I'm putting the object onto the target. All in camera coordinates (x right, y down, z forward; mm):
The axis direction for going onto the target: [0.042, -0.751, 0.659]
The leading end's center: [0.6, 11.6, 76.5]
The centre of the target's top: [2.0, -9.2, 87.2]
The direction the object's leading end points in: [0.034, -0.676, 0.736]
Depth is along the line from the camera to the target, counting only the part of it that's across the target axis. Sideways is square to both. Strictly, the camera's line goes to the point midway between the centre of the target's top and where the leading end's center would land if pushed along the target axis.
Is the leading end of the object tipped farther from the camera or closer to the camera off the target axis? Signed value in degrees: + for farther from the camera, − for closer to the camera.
+6.1
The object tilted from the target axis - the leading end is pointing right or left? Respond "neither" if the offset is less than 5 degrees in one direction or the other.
neither
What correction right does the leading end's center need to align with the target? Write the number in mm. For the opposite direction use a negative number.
+0.4
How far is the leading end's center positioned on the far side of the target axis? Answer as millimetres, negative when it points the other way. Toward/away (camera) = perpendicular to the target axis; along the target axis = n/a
+5.7
